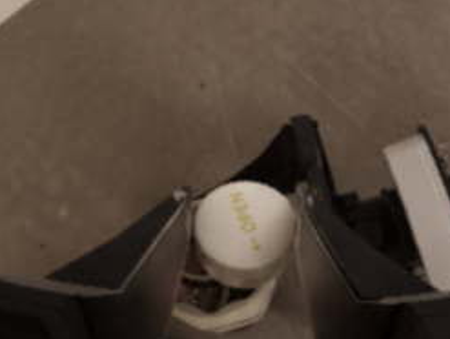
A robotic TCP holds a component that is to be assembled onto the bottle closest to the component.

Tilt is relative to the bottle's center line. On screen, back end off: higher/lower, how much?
Higher, 14.4°
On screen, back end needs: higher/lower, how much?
Lower, 14.4°
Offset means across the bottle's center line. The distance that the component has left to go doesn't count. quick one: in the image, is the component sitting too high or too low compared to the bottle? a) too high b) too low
b
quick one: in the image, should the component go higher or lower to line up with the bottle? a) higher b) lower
a
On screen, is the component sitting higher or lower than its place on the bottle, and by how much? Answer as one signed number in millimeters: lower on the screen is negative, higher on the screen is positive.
-3.5 mm
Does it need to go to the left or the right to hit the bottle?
left
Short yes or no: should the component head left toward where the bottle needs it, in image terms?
Yes
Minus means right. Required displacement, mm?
16.0 mm
